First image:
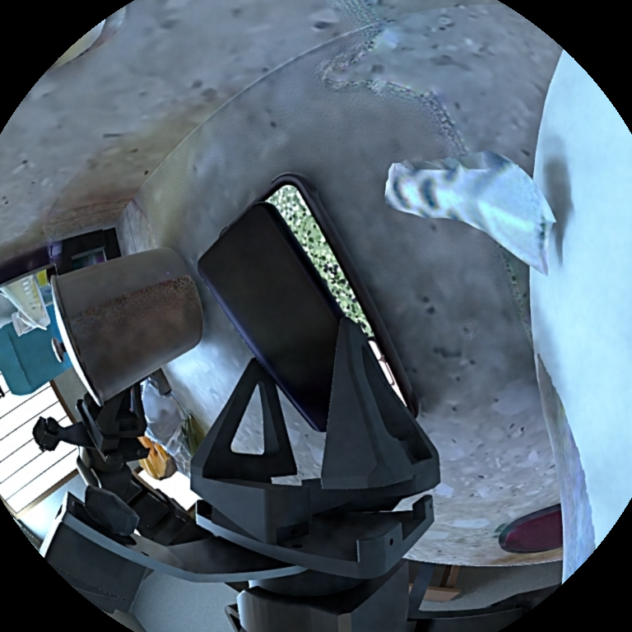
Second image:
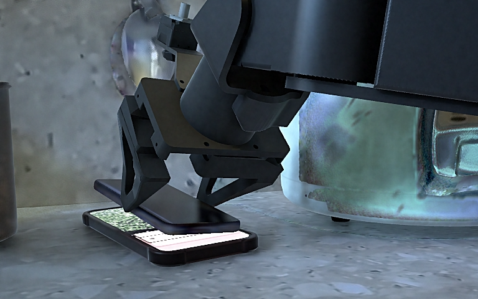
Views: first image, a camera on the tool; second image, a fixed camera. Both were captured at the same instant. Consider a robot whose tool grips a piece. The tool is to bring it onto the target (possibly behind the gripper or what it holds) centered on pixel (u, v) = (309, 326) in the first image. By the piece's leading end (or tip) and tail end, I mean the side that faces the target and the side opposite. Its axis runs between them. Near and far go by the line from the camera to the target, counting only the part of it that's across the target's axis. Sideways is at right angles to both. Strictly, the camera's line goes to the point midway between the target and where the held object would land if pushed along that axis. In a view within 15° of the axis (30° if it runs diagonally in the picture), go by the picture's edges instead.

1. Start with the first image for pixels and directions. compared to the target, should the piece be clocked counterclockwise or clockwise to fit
clockwise

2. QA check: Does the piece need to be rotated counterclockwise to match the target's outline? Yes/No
No

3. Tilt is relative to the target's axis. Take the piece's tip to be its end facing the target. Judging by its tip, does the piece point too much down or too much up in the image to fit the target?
up

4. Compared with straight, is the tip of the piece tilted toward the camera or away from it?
The tip is tilted 5° away from the camera.

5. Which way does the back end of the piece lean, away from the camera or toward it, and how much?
Toward the camera, 5 degrees.

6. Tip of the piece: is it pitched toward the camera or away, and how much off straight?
Away, 5°
